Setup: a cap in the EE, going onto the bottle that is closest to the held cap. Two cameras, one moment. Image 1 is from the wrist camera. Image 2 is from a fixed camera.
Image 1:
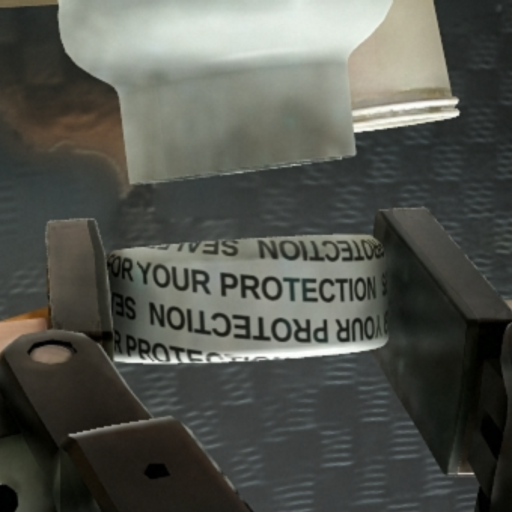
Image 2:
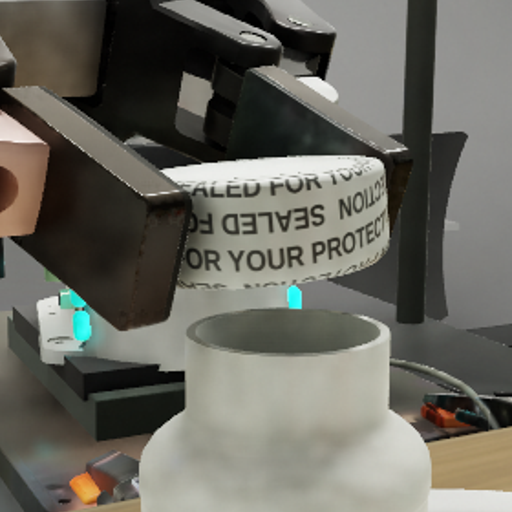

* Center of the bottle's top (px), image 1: (241, 171)
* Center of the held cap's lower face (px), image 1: (238, 243)
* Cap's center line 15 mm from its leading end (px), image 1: (244, 350)
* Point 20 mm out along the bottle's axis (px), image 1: (256, 310)
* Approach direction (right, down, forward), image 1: [-0.12, -0.99, -0.09]
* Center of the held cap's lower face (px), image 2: (264, 264)
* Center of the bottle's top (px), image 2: (288, 329)
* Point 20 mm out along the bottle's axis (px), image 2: (290, 203)
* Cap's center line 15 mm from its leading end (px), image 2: (256, 169)
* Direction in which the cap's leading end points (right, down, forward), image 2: [0.06, 0.98, 0.16]
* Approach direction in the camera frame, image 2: [-0.03, 0.99, 0.15]
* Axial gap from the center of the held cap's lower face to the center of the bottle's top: 10 mm
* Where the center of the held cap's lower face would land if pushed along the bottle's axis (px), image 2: (264, 327)
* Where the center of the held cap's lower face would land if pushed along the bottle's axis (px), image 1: (230, 172)
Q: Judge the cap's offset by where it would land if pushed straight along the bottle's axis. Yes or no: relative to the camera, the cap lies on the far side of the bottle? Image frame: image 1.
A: No
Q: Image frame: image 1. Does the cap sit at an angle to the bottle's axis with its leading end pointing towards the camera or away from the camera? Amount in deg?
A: Away, 4°
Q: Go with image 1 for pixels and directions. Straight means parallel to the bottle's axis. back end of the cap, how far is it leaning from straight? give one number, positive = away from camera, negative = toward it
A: -4°
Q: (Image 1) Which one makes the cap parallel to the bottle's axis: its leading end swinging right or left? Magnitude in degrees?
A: Left, 3°
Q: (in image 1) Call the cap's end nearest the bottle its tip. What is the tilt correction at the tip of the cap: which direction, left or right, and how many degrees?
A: Left, 3°
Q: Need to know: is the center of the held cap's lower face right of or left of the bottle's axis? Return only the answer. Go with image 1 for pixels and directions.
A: Left
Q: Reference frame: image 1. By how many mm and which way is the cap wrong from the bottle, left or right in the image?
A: 2 mm left
